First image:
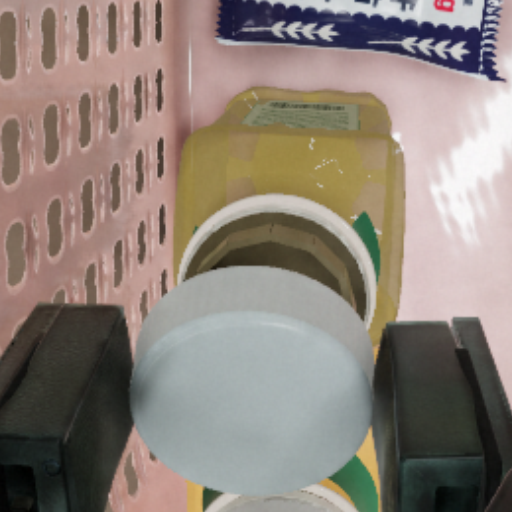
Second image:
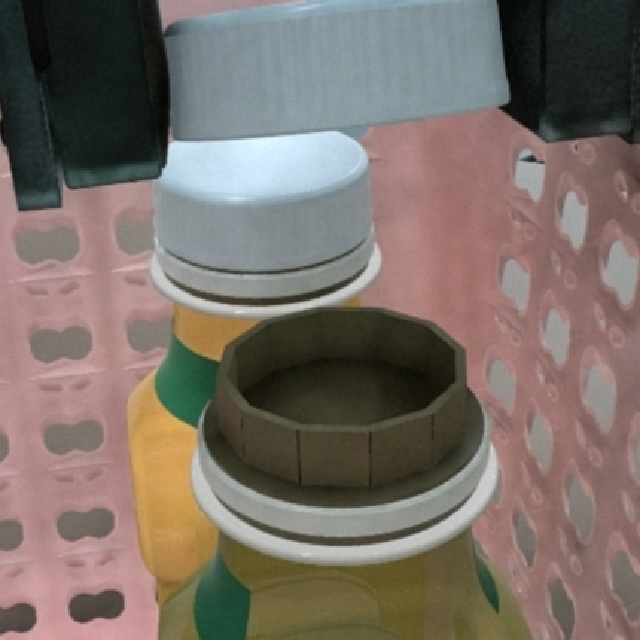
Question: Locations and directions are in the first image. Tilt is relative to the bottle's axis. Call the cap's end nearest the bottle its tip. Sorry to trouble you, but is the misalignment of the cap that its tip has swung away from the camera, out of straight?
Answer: No
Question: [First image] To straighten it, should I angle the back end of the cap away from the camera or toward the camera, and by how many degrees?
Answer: Toward the camera, 17 degrees
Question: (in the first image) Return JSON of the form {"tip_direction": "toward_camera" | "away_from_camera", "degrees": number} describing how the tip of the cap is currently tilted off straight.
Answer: {"tip_direction": "toward_camera", "degrees": 17}
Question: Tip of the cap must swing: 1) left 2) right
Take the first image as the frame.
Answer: 2
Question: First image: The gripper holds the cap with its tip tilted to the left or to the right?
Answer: The tip is tilted to the left.
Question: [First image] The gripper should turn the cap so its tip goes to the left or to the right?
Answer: So the tip goes to the right.
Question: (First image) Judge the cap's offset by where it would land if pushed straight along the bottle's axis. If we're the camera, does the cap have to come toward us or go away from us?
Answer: away from us
